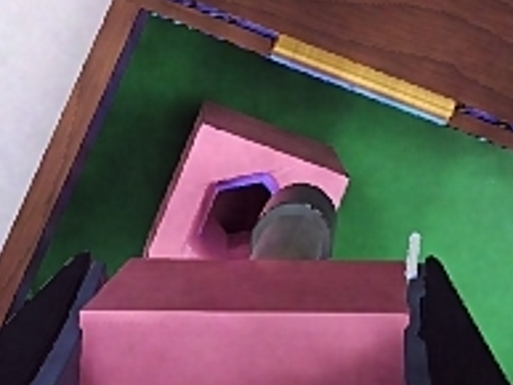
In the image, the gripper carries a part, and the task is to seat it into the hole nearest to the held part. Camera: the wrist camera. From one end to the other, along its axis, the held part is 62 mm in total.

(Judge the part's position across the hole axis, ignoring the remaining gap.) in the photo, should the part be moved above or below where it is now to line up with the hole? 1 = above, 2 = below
2

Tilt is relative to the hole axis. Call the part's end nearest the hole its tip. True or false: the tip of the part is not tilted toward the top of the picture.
True

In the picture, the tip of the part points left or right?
right

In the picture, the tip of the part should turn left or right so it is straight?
left

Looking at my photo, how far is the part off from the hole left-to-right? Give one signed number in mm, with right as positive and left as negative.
+8 mm

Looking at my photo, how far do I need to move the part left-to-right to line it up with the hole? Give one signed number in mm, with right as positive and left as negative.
-8 mm
